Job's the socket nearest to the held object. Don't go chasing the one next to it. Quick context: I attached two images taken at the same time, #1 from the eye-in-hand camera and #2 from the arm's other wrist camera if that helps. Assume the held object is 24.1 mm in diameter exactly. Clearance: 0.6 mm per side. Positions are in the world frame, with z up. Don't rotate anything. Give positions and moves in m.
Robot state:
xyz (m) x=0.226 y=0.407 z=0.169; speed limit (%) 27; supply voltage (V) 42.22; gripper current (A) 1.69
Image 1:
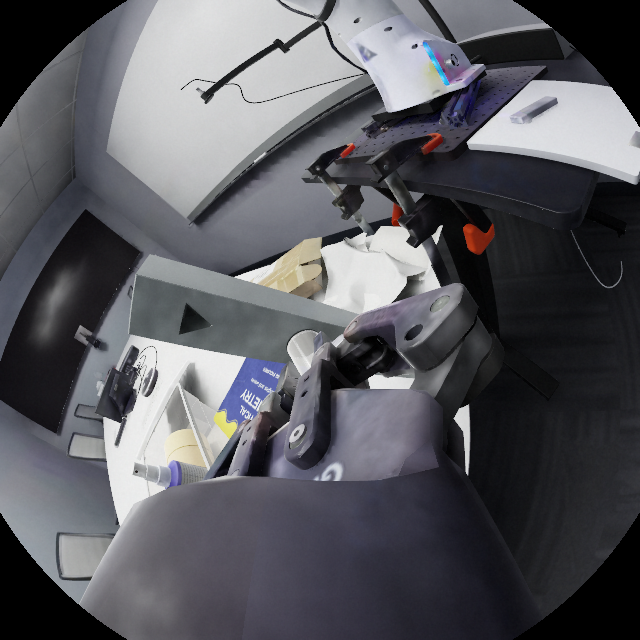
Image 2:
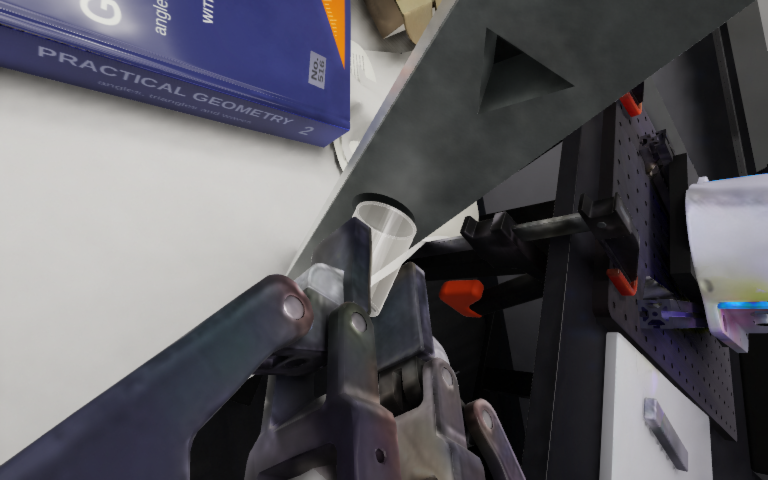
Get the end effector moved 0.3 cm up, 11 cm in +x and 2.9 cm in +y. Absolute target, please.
x=0.336 y=0.436 z=0.172

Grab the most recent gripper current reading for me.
1.69 A
